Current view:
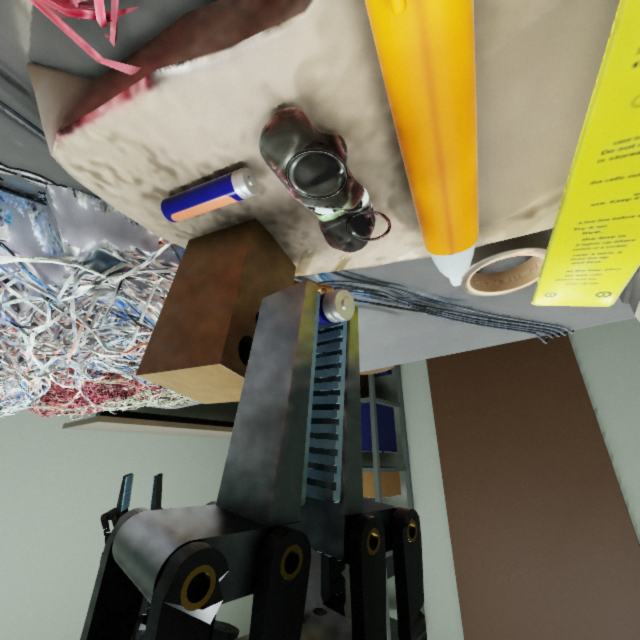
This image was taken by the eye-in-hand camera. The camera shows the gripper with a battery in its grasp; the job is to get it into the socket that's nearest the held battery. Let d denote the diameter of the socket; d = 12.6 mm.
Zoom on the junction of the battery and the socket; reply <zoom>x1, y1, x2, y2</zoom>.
<zoom>180, 250, 320, 390</zoom>
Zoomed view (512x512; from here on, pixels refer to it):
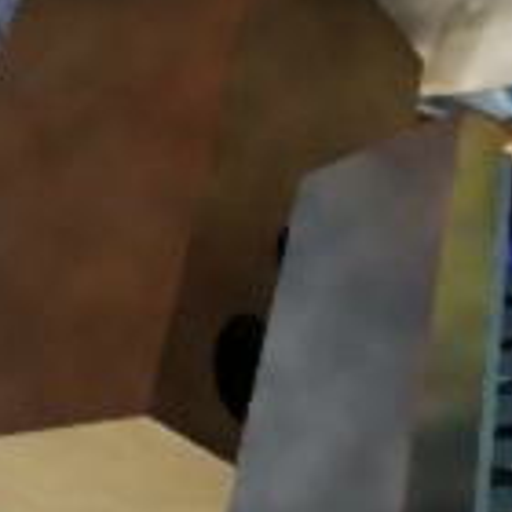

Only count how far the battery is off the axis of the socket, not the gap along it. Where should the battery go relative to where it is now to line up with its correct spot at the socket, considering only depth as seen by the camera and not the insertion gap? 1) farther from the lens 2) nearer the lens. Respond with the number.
2

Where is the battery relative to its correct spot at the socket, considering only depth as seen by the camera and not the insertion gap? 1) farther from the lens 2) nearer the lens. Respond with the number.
1

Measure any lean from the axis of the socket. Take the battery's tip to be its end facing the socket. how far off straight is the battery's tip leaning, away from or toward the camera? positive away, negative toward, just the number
+22°

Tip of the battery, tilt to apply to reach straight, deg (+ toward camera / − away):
22°

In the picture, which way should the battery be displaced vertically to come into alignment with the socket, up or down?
Down

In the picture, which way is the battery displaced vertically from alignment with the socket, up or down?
Up
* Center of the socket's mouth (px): (250, 370)
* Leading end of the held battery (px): (312, 257)
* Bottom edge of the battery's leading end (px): (319, 302)
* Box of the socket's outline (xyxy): [213, 313, 284, 427]
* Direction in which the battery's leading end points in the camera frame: [-0.70, 0.12, 0.71]

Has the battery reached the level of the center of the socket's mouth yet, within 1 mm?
No
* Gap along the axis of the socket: 0.63 cm
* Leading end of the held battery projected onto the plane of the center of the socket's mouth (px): (265, 266)
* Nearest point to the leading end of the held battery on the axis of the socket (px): (298, 362)
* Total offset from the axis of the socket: 1.27 cm
